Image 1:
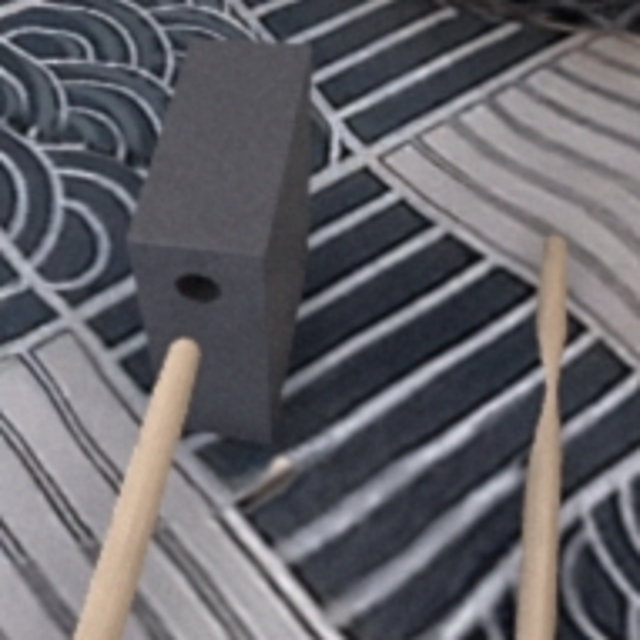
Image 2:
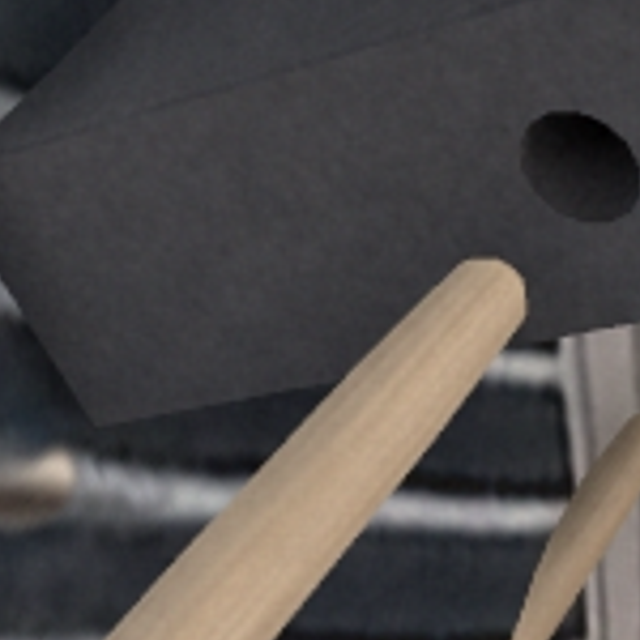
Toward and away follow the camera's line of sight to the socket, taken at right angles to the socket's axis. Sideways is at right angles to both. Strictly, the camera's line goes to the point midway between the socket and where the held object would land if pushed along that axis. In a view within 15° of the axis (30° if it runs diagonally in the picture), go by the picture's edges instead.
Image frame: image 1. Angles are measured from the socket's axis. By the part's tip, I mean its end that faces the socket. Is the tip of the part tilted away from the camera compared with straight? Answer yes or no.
no
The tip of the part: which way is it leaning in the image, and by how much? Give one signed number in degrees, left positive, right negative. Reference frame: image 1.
-2.0°
